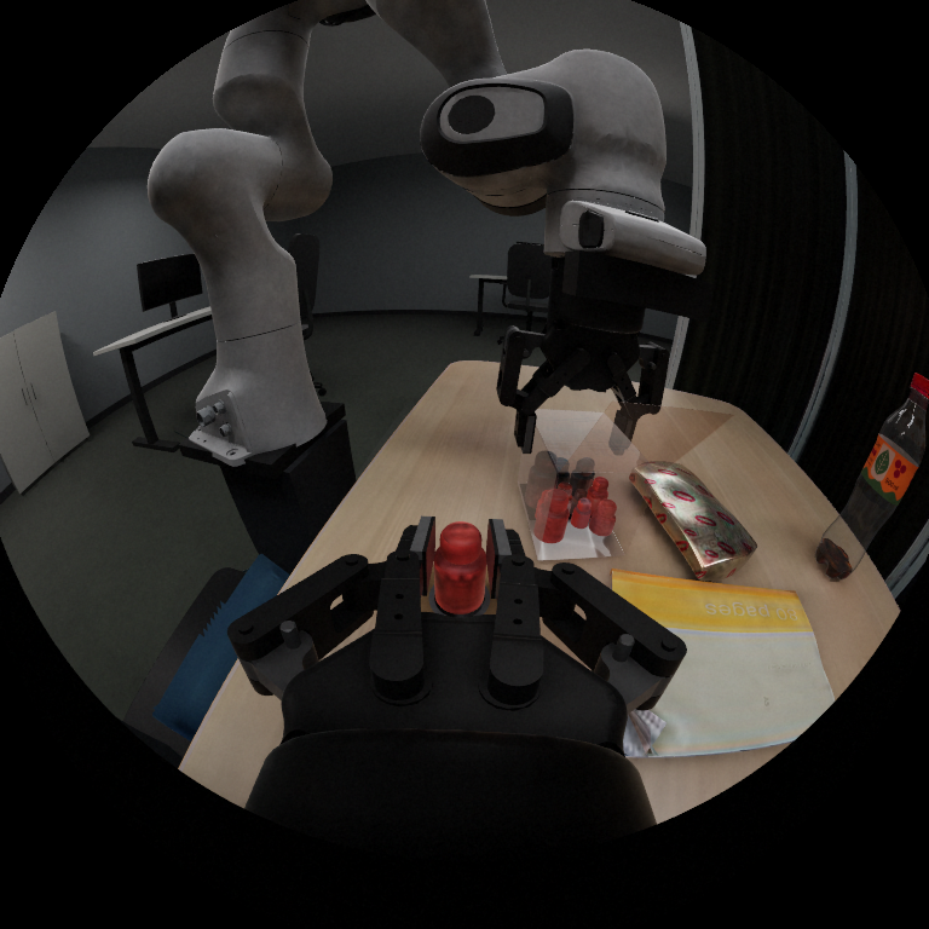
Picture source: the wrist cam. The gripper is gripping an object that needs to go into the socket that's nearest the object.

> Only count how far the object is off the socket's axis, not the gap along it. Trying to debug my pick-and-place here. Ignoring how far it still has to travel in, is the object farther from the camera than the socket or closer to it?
Closer
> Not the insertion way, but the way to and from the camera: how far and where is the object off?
3.5 mm too close to the camera
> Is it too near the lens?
Yes
